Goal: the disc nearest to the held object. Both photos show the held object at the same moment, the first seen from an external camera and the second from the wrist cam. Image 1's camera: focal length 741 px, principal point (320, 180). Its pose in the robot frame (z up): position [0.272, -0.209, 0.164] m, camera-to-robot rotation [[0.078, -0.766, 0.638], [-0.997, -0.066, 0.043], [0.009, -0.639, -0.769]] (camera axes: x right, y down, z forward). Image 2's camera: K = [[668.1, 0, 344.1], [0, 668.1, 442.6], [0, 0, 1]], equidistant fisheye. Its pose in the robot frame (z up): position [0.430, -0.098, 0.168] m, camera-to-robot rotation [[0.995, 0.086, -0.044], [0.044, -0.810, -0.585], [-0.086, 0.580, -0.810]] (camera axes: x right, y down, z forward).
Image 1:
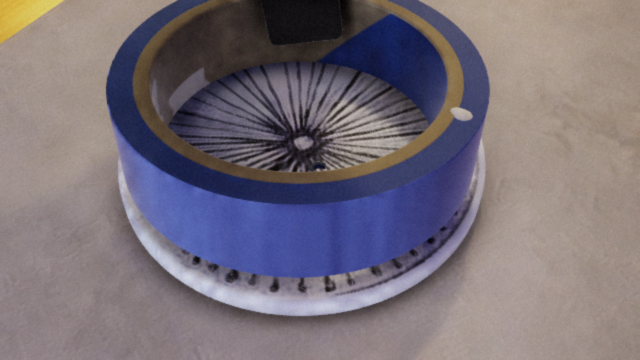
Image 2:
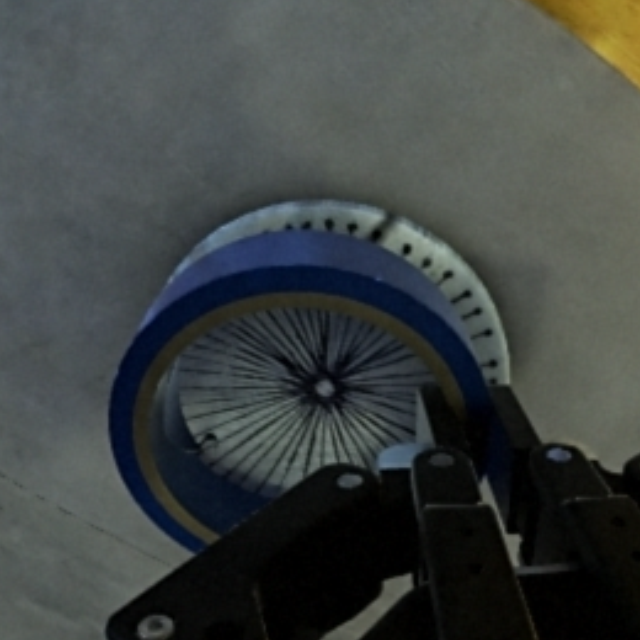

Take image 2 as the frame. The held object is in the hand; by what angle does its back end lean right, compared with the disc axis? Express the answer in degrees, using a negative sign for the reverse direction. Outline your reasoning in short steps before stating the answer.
Leading end at (302, 397)
20 mm back along its center line: (300, 440)
If it were straight, that would be at (291, 439)
The difference has a component of 8.1 px right
At about 4.04 px/mm, that's 8.1 / 4.04 = 2.0 mm
Its back end leans asin(2.0 / 20) = 6° that way, so its leading end points left
=> 6
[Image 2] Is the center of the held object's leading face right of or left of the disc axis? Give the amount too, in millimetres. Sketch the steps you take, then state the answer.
Leading end at (302, 397), disc at (323, 387)
Gap along the axis ≈ 6.6 mm
Pushed straight on, it lands at (306, 385)
Its miss has a component of 17.0 px left
Scale that way ≈ 3.57 px/mm
Offset = 17.0 / 3.57 = 4.8 mm
=> 4.8 mm left
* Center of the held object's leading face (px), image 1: (299, 140)
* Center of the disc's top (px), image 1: (302, 144)
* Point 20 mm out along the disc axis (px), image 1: (301, 93)
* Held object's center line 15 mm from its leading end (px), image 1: (299, 97)
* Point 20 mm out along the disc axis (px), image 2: (314, 427)
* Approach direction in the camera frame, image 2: [0.09, -0.58, 0.81]
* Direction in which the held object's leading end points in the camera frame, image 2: [-0.02, -0.58, 0.81]
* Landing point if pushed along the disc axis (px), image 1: (299, 156)
